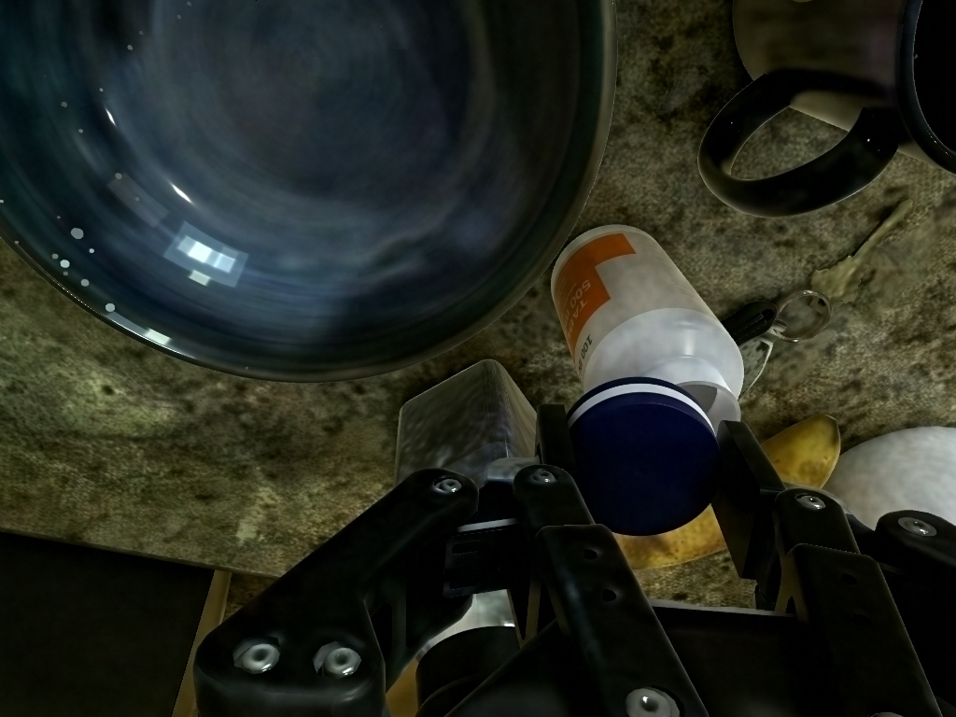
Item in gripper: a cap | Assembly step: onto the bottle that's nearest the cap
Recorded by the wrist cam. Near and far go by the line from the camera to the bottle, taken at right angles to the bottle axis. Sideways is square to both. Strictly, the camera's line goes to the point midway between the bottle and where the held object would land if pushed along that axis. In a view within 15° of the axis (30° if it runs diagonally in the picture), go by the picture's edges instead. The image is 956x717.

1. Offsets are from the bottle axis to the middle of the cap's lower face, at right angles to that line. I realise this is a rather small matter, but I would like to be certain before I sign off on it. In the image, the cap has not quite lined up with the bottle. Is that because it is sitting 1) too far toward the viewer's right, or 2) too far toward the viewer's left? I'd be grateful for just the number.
2

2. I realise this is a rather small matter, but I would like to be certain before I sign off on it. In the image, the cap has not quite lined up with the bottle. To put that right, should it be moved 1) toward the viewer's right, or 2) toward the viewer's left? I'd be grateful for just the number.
1

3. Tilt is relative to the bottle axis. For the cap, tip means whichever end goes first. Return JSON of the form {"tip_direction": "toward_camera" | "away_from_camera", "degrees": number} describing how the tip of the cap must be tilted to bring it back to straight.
{"tip_direction": "toward_camera", "degrees": 11.2}

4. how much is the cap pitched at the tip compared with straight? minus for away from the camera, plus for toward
-11.2°

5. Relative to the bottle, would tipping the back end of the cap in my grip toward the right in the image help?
Yes

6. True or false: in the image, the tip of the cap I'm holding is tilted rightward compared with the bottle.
True

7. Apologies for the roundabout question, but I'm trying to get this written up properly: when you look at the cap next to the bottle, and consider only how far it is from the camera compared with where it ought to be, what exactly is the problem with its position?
It's too close to the camera
